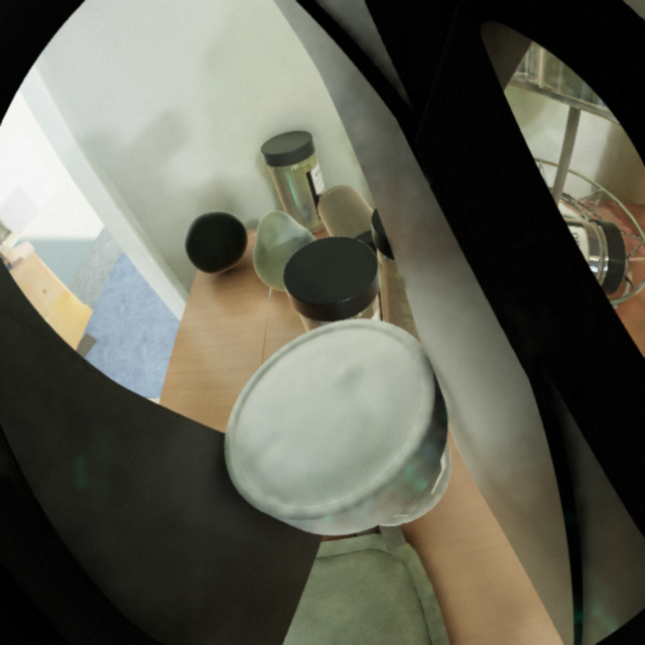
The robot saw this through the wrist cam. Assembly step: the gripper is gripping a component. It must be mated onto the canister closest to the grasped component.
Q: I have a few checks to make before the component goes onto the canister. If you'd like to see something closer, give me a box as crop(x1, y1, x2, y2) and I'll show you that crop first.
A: crop(120, 190, 470, 540)
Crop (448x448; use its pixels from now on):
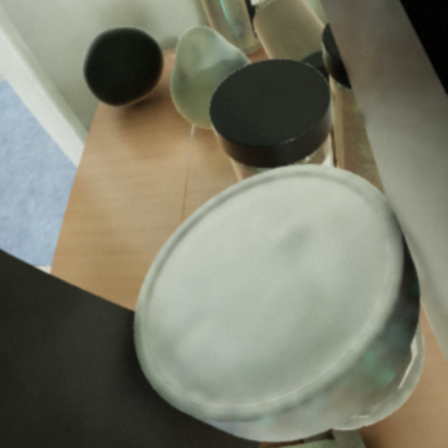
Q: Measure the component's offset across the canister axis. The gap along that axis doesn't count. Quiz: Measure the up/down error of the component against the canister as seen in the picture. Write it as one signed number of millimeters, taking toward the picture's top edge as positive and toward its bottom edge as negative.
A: -2 mm
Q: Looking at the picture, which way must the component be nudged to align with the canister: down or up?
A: Up
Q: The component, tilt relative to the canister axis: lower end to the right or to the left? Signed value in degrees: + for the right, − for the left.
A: 16
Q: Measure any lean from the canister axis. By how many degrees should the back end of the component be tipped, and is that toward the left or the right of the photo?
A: 16°, toward the right.
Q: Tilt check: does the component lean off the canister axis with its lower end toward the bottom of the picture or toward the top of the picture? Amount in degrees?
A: down, 13 deg
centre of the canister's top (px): (345, 341)
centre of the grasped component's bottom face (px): (286, 312)
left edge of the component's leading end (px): (178, 332)
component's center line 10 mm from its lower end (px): (257, 279)
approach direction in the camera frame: [0.19, 0.58, 0.79]
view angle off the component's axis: 38 deg
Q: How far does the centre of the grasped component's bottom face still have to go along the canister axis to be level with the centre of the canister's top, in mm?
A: Unclear from nearly end-on: about 30 to 41 mm. A look from the side would help.
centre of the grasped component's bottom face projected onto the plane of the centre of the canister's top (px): (306, 351)
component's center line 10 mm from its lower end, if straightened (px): (276, 291)
